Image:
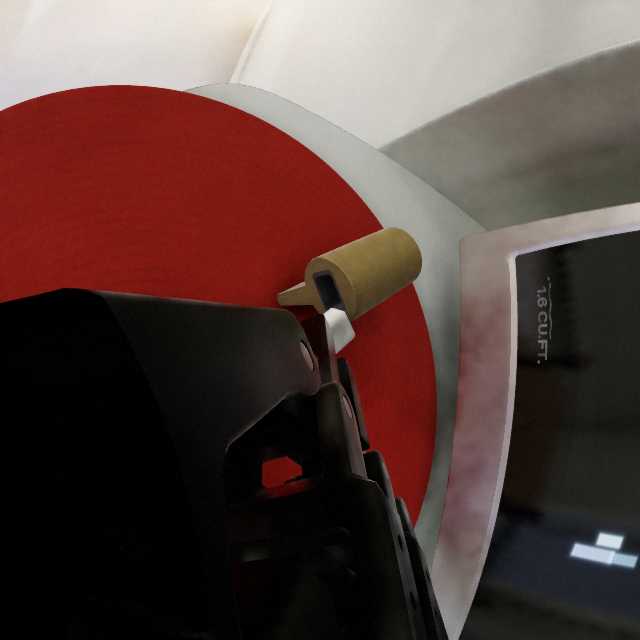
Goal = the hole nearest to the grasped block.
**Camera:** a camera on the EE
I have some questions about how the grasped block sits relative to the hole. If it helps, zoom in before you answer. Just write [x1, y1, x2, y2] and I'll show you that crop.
[290, 250, 440, 400]
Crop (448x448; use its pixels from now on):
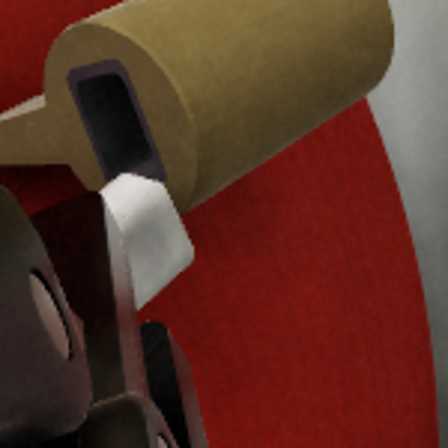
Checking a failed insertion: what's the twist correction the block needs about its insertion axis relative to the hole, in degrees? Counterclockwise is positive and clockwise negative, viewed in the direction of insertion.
11°
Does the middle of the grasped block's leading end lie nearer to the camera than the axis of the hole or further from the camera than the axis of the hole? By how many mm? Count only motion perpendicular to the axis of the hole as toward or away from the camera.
4 mm nearer
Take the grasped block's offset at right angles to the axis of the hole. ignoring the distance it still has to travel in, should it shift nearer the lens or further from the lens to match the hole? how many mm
further from the lens, 4 mm
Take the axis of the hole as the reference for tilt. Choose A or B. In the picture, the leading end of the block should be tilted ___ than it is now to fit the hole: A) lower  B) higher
A
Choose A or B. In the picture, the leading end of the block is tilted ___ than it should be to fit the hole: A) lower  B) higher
B
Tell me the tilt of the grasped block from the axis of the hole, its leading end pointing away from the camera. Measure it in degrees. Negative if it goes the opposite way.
-11
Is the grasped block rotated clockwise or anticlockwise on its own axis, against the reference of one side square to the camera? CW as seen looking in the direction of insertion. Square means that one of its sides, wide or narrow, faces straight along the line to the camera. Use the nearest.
clockwise
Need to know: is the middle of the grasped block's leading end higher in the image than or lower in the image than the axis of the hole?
lower
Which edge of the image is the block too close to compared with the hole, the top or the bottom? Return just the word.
bottom
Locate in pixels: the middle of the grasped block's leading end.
(163, 212)
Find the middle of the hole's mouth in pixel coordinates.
(115, 126)
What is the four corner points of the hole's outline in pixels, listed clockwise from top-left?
(72, 81), (120, 70), (160, 173), (110, 178)
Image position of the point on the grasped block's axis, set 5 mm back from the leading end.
(133, 237)
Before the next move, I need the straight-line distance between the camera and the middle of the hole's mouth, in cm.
12.3 cm
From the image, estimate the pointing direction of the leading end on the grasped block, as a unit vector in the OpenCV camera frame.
[0.72, -0.60, 0.36]
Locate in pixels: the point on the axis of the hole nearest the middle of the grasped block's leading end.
(96, 136)
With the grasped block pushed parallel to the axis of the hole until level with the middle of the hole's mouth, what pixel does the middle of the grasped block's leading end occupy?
(181, 200)
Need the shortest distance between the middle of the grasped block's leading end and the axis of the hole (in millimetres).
13
